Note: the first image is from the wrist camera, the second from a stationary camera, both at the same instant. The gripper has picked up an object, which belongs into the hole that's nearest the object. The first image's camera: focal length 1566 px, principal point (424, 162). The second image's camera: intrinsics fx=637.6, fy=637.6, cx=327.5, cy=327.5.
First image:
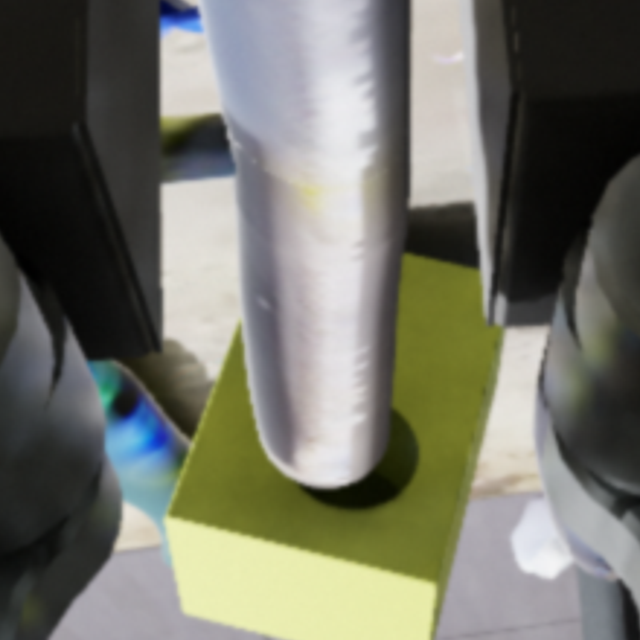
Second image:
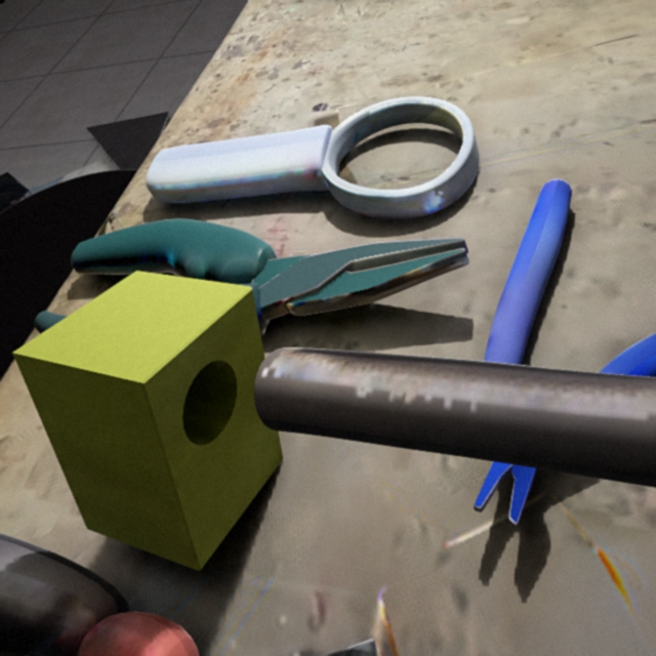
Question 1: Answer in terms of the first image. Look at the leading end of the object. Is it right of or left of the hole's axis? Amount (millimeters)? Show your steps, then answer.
Leading end at (325, 427), hole at (351, 449)
Gap along the axis ≈ 17.5 mm
Pushed straight in, it lands at (325, 483)
Its miss has a component of 25.9 px left
Scale that way ≈ 6.67 px/mm
Offset = 25.9 / 6.67 = 3.9 mm
Answer: Left, 3.9 mm

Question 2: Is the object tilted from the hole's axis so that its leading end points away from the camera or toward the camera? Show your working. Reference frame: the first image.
Leading end at (325, 427)
50 mm back along its center line: (317, 278)
If it were straight, that would be at (322, 219)
The difference has a component of 55.6 px toward the camera
At about 7.26 px/mm, that's 55.6 / 7.26 = 7.7 mm
Its back end leans asin(7.7 / 50) = 9° that way, so its leading end points away from the camera
Answer: Away

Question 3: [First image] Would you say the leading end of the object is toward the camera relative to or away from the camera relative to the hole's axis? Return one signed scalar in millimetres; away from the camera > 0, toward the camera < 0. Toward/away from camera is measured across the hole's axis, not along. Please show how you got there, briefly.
The first image: leading end at (325, 427), hole at (351, 449)
The second image: leading end at (279, 388), hole at (211, 402)
Let g be the gap along the axis, d the offset away from the first image's camera, and s the offset to the right in the first image
s ≈ -3.9 mm
In the first image it looks 3.1 mm out along the axis: 0.46 g + 0.89 d + 0.02 s = 3.1
In the second image it looks 13.0 mm out along the axis: 0.83 g + 0.48 d - 0.28 s = 13.0
Solving: g = 17.5 mm, d = -5.5 mm
Answer: -5.5

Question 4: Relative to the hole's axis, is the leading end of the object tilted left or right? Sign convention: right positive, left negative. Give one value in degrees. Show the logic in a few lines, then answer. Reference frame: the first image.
Leading end at (325, 427)
50 mm back along its center line: (317, 278)
If it were straight, that would be at (322, 219)
The difference has a component of 4.2 px left
At about 8.82 px/mm, that's 4.2 / 8.82 = 0.5 mm
Its back end leans asin(0.5 / 50) = 1° that way, so its leading end points right
Answer: 1

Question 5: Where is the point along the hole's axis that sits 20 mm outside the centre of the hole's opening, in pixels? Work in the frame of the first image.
(352, 383)

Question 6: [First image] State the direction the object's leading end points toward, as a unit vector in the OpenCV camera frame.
[-0.04, 0.48, 0.88]

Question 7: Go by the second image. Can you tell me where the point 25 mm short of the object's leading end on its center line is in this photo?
(384, 399)

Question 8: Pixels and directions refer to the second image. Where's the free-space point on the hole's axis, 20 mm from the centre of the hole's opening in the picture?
(288, 420)

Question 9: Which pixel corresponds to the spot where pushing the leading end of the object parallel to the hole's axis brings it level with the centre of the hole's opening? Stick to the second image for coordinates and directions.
(211, 374)

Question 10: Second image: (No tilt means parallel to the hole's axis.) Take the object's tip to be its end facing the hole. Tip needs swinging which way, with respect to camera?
Toward the camera.
